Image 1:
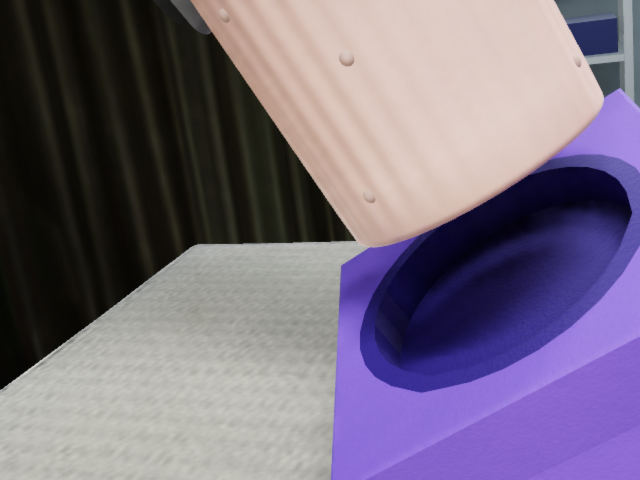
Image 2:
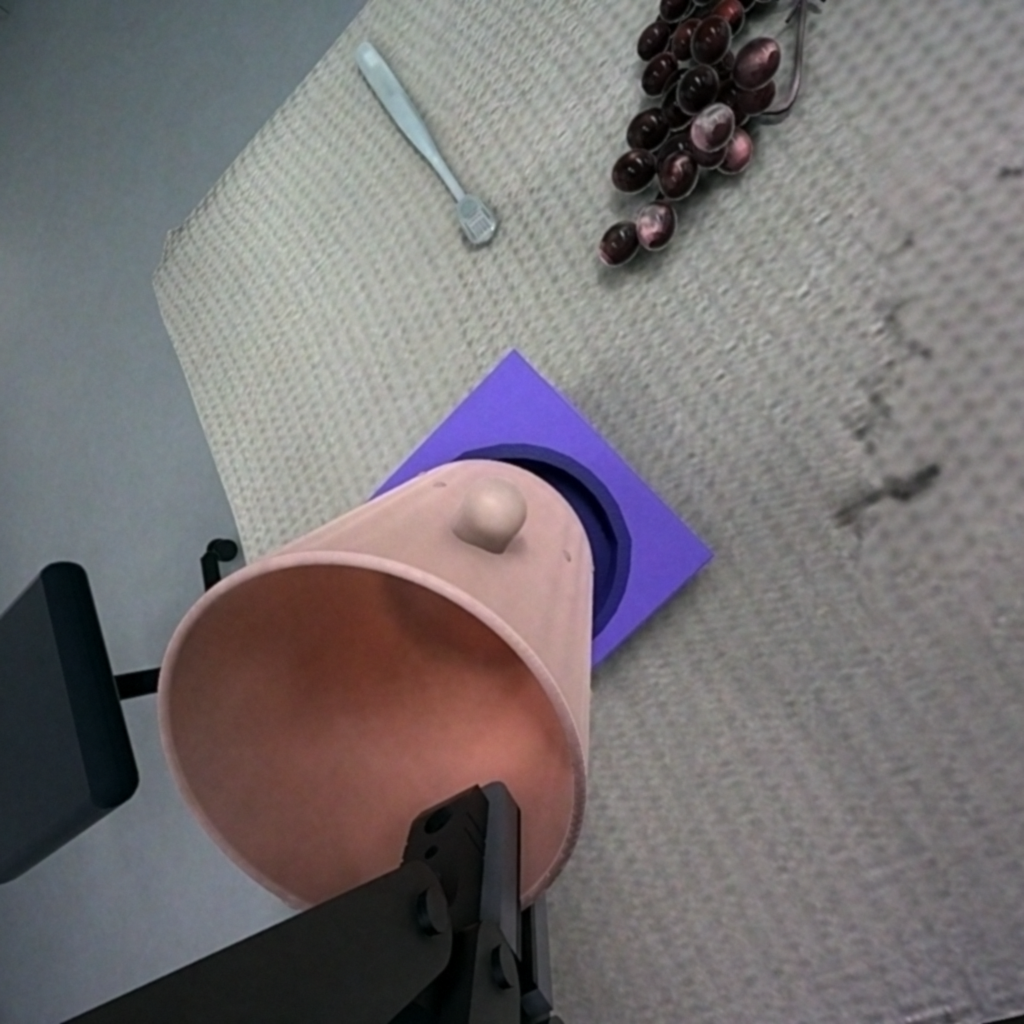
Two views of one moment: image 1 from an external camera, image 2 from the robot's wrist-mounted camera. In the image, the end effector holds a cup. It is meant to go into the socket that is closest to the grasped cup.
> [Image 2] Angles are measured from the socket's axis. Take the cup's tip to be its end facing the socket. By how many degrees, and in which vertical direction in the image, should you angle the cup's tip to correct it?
7° down
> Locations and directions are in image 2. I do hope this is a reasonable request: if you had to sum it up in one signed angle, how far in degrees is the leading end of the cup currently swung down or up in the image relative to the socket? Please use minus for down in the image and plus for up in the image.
+7°
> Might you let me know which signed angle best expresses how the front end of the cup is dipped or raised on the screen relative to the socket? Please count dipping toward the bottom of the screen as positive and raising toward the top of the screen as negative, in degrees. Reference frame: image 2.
-7°
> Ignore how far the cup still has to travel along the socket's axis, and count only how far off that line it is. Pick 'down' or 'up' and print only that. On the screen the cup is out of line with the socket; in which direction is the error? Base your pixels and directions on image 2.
up
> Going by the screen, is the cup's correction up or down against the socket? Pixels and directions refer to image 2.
The correction is down on the screen.
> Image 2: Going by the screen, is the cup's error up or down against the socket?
The error is up on the screen.
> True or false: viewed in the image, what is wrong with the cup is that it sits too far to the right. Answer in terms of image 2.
False
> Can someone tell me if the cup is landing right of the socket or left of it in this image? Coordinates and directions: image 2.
It's landing left of it.
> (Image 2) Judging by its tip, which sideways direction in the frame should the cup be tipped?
Left
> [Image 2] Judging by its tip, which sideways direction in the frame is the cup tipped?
Right
